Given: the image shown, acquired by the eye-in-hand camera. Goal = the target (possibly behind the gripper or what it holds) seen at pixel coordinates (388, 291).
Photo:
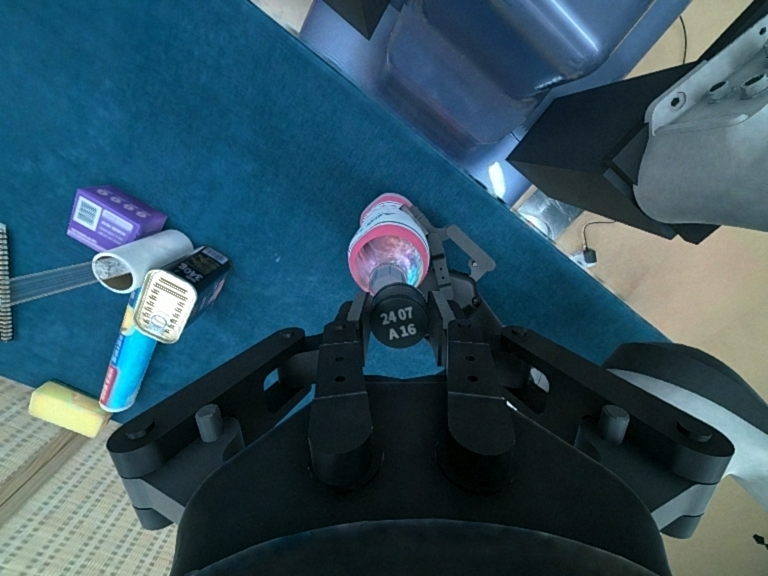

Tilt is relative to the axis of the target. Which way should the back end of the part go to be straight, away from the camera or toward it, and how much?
Away from the camera, 7 degrees.

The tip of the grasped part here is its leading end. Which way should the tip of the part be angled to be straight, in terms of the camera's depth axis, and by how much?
Toward the camera, 7°

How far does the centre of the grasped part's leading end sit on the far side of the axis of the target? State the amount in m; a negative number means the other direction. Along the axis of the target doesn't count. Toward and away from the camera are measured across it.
-0.0048

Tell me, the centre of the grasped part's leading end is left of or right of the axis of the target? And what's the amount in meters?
Right, 0.0062 m
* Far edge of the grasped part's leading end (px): (399, 333)
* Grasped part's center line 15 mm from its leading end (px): (399, 320)
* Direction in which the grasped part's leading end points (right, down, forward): [0.03, -0.34, 0.94]
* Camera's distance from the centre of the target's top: 19.1 cm
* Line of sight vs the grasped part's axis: 24 degrees
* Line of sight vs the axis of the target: 27 degrees
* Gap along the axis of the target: 0.0300 m
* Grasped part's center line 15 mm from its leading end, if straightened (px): (399, 323)
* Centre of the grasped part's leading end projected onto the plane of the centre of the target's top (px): (397, 284)
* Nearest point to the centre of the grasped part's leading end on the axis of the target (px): (387, 316)
